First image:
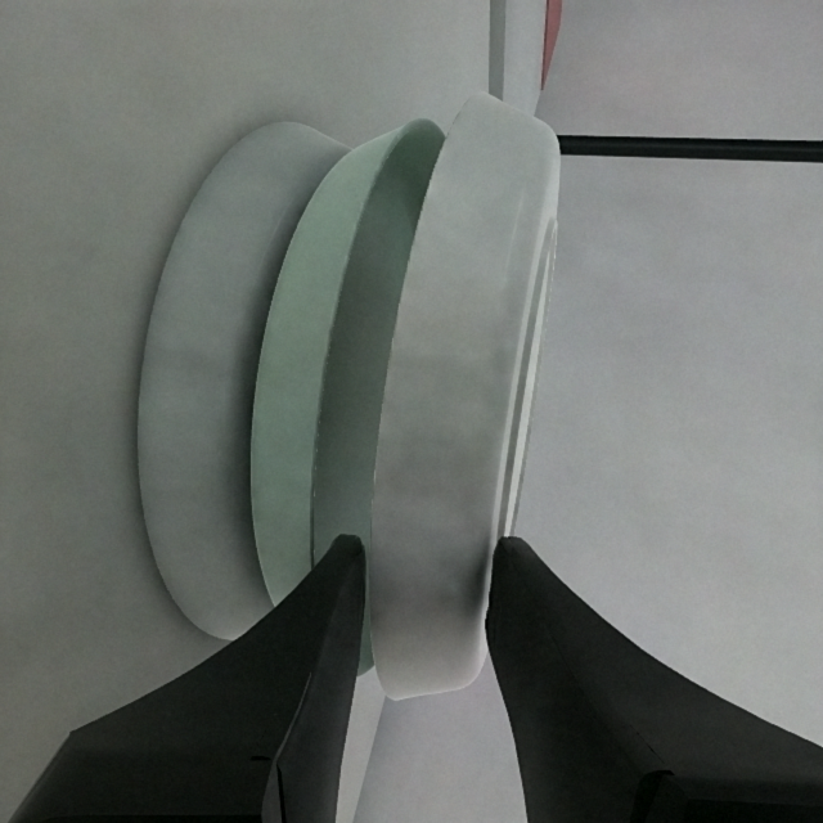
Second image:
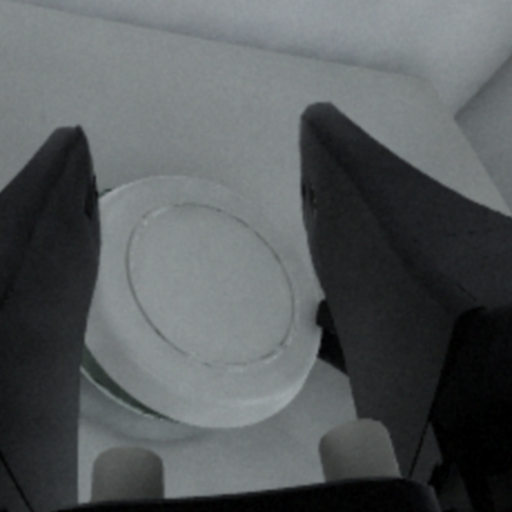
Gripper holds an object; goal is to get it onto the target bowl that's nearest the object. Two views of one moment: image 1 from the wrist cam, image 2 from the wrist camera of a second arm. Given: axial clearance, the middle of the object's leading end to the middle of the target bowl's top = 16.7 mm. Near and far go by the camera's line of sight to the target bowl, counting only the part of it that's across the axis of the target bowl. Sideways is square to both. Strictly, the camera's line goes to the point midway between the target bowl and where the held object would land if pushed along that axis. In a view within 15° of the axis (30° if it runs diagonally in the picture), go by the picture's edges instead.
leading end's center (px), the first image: (461, 403)
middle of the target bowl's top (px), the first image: (418, 404)
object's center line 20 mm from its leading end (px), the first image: (519, 412)
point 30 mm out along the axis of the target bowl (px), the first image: (501, 415)
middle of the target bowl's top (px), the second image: (178, 295)
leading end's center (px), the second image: (199, 295)
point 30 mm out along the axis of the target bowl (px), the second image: (200, 275)
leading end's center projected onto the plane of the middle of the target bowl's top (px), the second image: (187, 306)
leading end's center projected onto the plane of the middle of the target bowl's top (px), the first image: (414, 397)
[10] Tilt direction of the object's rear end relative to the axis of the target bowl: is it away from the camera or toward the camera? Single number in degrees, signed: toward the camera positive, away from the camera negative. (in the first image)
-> 1
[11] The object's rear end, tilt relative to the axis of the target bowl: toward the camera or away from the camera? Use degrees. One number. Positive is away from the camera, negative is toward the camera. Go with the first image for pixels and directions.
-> -1
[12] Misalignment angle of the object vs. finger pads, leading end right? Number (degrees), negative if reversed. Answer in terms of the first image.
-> -75
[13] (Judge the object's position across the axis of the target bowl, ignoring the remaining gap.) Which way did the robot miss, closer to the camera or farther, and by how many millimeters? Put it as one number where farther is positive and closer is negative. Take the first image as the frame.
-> -9.3 mm
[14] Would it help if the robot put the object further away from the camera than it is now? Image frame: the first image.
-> Yes
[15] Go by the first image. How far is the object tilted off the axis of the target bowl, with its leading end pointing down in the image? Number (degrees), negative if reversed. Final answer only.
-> -1
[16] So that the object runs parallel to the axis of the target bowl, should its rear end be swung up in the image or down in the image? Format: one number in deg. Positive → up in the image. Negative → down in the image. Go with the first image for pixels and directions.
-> 1
